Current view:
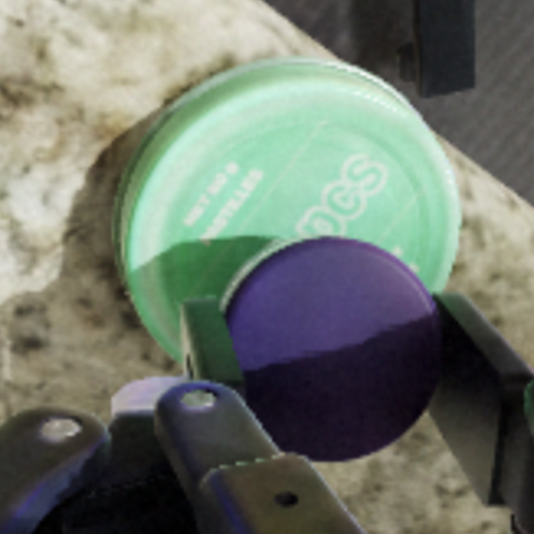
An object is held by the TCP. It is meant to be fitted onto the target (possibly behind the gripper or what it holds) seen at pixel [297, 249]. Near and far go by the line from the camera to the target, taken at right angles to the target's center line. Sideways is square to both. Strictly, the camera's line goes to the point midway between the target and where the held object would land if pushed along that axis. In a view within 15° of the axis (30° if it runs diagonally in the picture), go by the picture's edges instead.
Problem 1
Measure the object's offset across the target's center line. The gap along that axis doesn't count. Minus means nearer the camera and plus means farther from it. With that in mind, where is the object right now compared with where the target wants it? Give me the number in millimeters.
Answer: +8.9 mm
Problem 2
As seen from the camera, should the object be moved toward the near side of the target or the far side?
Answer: near
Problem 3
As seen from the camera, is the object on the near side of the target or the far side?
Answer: far
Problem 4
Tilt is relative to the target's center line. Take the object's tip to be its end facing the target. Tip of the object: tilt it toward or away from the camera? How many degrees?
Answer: Toward, 22°
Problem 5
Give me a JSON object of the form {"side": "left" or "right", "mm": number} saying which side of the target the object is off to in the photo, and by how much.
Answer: {"side": "left", "mm": 5.4}
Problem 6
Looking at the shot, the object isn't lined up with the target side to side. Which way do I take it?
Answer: Right
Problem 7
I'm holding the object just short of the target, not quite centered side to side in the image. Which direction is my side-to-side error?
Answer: Leftward.
